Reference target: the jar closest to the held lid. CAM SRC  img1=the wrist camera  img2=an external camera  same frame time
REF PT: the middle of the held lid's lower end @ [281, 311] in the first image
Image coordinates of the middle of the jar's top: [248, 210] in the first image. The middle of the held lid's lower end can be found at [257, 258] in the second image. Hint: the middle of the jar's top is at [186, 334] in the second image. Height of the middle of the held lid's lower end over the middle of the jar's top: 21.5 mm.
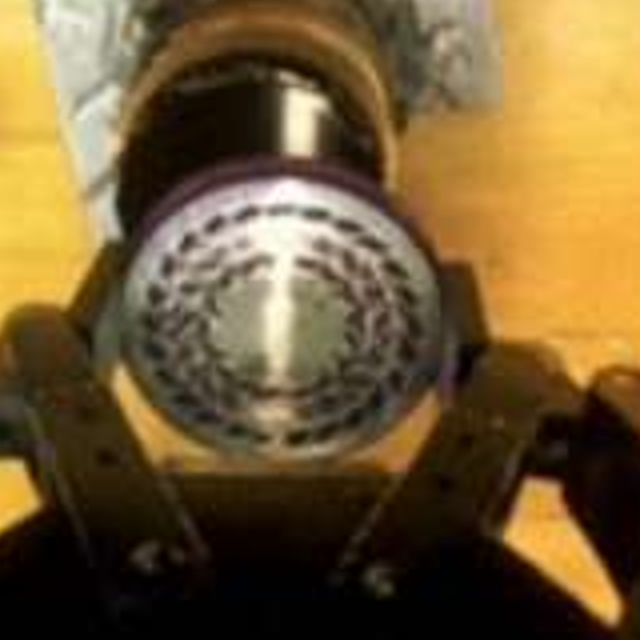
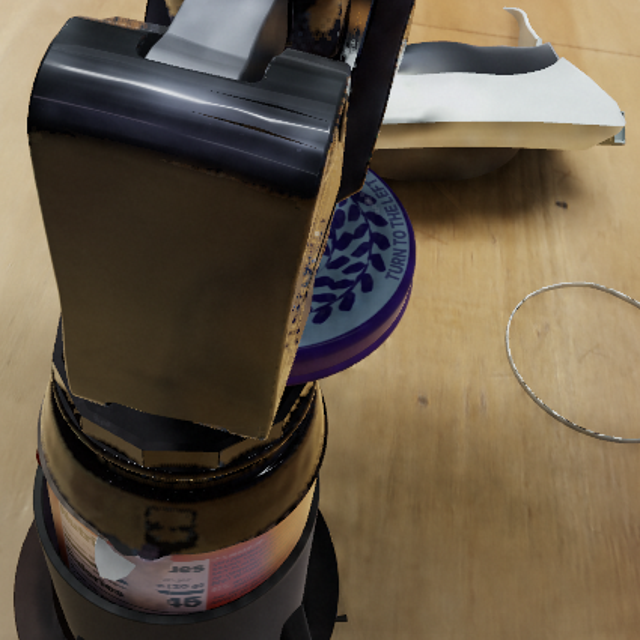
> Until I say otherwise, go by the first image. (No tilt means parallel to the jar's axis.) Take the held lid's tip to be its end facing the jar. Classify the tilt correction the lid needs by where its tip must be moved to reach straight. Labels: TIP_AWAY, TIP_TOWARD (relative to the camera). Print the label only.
TIP_TOWARD
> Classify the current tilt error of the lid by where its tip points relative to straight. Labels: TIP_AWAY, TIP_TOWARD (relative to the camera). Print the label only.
TIP_AWAY
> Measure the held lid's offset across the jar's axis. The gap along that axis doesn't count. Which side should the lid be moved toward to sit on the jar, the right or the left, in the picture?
left
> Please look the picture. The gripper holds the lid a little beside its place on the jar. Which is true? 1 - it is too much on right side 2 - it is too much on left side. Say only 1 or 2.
1
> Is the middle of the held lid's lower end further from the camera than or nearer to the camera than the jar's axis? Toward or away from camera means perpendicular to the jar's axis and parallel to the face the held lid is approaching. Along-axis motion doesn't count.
Further
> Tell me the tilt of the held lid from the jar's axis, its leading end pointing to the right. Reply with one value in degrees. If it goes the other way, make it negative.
-0.1
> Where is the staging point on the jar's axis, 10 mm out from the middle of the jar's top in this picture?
[245, 228]
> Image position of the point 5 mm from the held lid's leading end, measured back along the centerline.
[281, 323]
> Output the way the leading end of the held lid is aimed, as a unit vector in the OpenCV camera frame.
[-0.01, -0.28, 0.96]
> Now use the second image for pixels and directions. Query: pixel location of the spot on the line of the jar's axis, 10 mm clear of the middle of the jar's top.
[187, 307]
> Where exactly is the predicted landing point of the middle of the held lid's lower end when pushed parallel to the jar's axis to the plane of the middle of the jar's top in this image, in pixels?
[250, 319]
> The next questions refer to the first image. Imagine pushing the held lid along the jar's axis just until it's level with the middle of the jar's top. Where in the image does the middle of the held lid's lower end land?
[284, 265]
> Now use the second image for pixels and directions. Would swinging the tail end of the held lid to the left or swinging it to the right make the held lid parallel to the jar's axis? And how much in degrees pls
Right, 1.5°
